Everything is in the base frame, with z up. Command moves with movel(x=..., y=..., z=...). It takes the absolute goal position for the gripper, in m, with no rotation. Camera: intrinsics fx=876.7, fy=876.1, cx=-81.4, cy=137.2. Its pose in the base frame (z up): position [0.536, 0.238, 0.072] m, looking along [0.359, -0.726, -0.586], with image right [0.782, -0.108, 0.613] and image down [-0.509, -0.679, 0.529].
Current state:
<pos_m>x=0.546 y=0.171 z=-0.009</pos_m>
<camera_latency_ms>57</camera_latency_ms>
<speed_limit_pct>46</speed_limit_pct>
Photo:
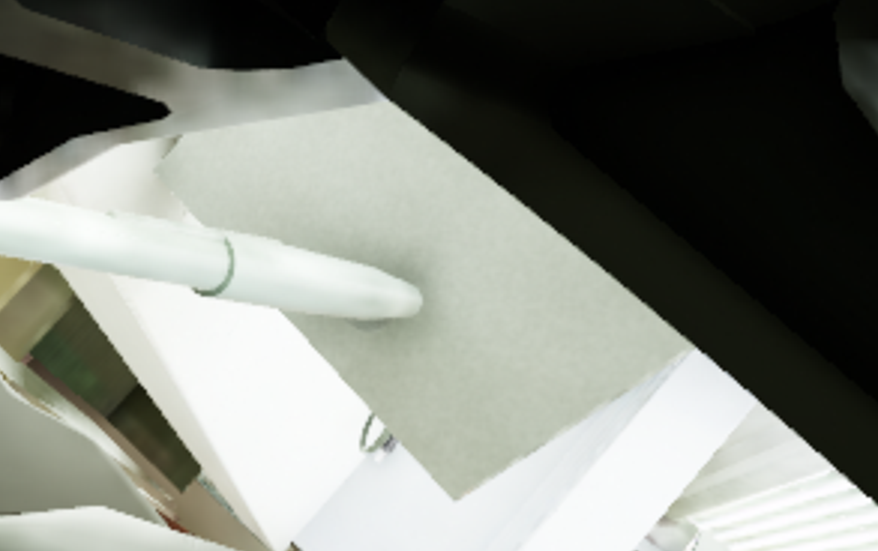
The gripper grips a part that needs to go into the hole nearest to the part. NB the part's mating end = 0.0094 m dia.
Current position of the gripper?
x=0.546 y=0.171 z=-0.009
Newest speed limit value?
46%
